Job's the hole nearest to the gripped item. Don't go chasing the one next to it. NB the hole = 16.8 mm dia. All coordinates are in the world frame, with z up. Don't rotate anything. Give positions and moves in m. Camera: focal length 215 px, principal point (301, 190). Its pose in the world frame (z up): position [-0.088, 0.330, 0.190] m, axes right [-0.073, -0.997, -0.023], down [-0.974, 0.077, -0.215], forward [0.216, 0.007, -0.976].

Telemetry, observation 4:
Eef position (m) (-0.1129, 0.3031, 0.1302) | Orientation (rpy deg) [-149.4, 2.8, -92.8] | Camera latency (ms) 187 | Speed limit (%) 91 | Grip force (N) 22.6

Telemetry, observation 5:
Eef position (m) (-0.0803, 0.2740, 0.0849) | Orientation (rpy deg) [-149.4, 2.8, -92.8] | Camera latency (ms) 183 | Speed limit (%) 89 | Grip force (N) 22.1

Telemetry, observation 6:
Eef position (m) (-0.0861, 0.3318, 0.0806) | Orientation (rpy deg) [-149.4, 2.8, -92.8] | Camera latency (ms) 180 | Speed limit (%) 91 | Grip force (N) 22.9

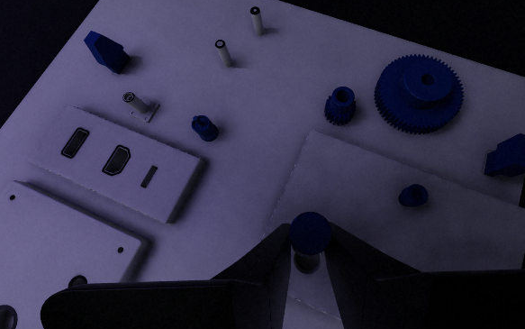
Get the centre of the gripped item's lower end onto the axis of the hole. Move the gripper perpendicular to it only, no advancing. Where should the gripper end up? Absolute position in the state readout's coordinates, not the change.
(-0.0961, 0.3312, 0.0806)
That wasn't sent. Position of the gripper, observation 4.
(-0.1129, 0.3031, 0.1302)
